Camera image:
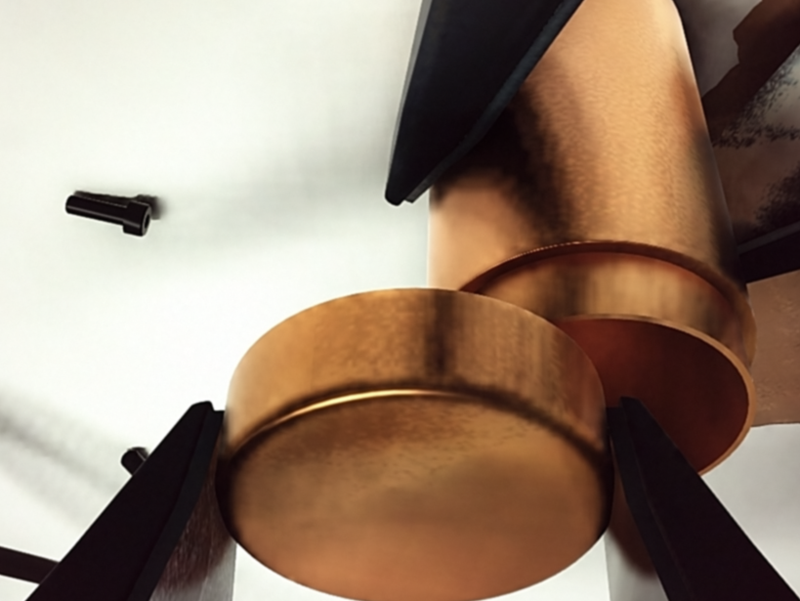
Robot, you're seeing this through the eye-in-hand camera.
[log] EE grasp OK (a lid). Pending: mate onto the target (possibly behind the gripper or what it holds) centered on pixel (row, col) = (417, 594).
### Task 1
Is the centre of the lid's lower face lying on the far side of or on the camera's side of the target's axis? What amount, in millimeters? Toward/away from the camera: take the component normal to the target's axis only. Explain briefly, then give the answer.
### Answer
Leading end at (414, 413), target at (594, 417)
Gap along the axis ≈ 6.1 mm
Pushed straight on, it lands at (416, 359)
Its miss has a component of 62.2 px towards the camera
Scale that way ≈ 6.53 px/mm
Offset = 62.2 / 6.53 = 9.5 mm
Answer: Camera's side, 9.5 mm
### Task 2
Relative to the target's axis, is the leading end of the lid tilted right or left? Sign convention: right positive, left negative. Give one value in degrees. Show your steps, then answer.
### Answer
Leading end at (414, 413)
10 mm back along its center line: (414, 511)
If it were straight, that would be at (411, 511)
The difference has a component of 3.1 px right
At about 12.03 px/mm, that's 3.1 / 12.03 = 0.3 mm
Its tail end leans asin(0.3 / 10) = 2° that way, so its leading end points left
Answer: -2
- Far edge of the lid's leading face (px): (428, 514)
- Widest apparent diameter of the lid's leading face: 377 px
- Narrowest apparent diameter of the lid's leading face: 228 px
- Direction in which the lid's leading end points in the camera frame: [0.02, -0.70, 0.71]
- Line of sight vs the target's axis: 54°
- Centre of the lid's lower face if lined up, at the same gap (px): (600, 471)
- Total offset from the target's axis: 19.2 mm
